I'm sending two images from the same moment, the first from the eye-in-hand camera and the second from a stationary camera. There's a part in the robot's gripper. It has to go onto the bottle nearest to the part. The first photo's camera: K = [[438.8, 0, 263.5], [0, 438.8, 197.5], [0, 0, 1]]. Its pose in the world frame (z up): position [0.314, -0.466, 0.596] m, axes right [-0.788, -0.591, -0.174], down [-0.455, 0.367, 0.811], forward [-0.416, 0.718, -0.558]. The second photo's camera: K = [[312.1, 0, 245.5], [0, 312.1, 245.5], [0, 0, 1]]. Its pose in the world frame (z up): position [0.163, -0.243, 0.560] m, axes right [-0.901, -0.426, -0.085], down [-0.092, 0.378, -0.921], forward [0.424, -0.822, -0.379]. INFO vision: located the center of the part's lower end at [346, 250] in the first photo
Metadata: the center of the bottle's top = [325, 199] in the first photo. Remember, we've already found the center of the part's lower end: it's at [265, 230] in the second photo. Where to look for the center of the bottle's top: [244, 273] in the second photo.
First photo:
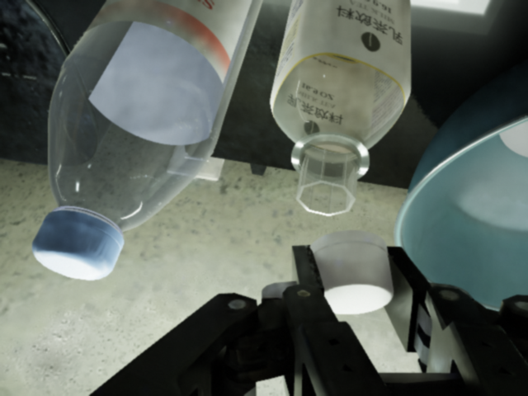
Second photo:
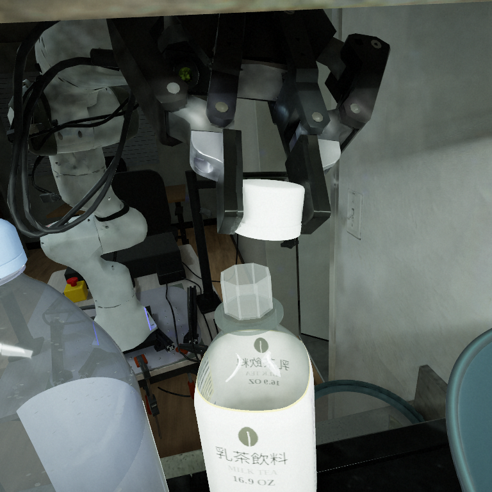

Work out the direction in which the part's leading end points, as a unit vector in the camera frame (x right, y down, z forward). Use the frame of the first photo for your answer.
[0.01, -0.80, 0.60]
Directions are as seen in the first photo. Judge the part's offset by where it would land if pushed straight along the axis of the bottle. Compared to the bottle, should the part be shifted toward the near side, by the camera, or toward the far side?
Toward the near side, 3.3 mm.
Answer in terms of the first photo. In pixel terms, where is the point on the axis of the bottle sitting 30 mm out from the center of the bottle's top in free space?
[317, 266]
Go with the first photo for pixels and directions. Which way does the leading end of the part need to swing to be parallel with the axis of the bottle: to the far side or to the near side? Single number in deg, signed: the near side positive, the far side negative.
+1
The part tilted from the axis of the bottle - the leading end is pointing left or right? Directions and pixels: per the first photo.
Left
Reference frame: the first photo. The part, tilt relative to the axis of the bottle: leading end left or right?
Left
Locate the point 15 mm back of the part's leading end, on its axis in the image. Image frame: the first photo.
[351, 287]
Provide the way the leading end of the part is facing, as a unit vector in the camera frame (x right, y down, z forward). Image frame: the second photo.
[-0.07, 0.95, 0.31]
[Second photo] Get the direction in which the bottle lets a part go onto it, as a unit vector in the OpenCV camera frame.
[0.08, 0.92, 0.38]
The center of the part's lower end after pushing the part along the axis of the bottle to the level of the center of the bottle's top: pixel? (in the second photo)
[268, 272]
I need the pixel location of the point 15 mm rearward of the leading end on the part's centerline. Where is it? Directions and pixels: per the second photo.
[269, 195]
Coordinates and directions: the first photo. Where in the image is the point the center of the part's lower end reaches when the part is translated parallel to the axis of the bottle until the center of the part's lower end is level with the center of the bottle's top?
[350, 206]
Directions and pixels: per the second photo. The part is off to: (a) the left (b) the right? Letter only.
b
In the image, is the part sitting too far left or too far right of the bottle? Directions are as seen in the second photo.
Right
